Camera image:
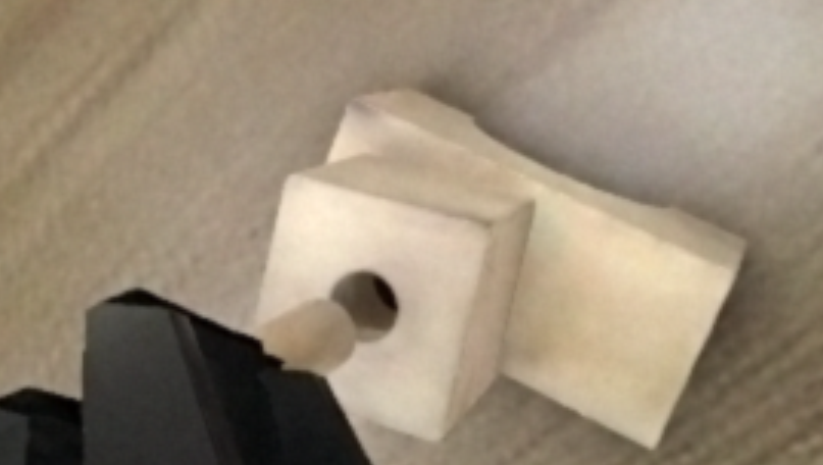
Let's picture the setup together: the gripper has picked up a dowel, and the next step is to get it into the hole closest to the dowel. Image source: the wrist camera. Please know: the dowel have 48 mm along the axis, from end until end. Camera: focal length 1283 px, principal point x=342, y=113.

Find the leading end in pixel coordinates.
x=323, y=333

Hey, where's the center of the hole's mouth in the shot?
x=362, y=307

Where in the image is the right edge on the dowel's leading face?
x=357, y=336

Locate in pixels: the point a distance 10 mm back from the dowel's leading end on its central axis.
x=292, y=352

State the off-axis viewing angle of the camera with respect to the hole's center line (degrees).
23°

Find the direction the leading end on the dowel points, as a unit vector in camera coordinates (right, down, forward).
[0.36, -0.07, 0.93]

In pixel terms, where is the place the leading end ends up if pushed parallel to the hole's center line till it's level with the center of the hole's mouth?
x=346, y=318

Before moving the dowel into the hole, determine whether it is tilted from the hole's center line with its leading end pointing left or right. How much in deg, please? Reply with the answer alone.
0°

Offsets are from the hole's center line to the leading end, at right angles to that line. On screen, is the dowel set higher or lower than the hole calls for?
lower

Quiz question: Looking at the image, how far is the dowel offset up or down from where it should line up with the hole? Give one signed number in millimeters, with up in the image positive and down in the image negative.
-2 mm

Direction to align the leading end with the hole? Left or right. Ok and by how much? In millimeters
right, 2 mm

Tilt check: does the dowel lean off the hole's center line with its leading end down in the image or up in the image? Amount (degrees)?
0°

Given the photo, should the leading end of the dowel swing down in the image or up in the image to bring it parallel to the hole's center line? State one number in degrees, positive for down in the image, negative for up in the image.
0

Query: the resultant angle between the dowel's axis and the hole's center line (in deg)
0°
